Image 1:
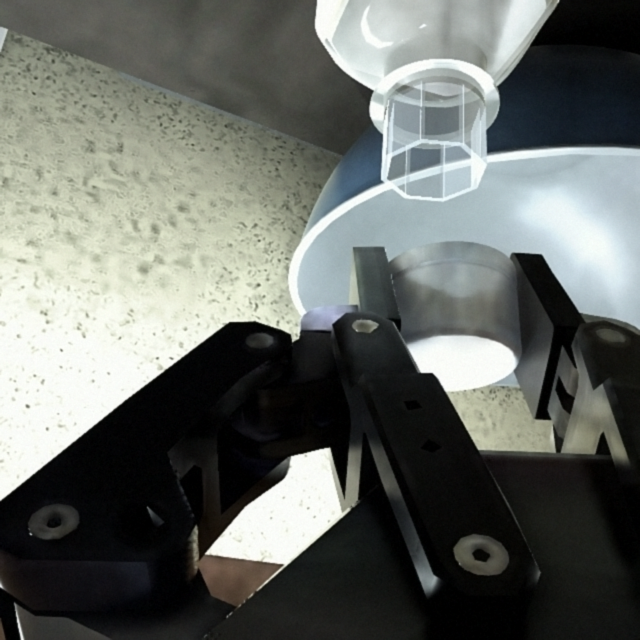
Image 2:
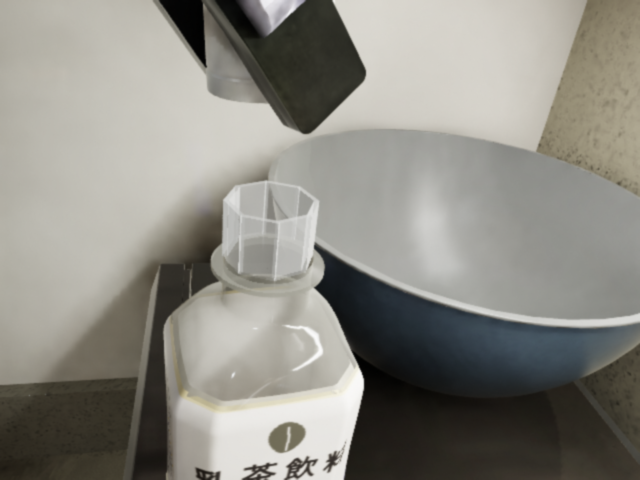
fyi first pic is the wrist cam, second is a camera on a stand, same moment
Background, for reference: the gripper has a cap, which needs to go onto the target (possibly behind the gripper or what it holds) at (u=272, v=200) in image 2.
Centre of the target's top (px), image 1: (432, 172)
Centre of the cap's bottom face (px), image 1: (445, 280)
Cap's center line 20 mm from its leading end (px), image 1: (451, 357)
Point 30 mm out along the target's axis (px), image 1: (430, 279)
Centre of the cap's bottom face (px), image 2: (271, 86)
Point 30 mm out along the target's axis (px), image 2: (280, 90)
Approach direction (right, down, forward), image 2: [-0.11, 0.86, 0.50]
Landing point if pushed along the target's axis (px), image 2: (263, 195)
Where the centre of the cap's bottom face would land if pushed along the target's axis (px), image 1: (446, 172)
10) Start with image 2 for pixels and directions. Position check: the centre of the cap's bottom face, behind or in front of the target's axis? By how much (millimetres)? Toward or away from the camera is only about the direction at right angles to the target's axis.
Behind, 2.6 mm
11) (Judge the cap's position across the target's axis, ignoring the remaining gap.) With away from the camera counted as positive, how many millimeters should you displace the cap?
-2.6 mm
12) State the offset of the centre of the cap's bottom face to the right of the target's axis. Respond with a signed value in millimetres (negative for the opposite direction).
-2.4
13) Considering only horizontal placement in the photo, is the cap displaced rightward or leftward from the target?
It's displaced leftward.
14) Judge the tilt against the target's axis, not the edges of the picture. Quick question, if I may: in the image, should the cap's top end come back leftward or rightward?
It should come back 6° rightward.
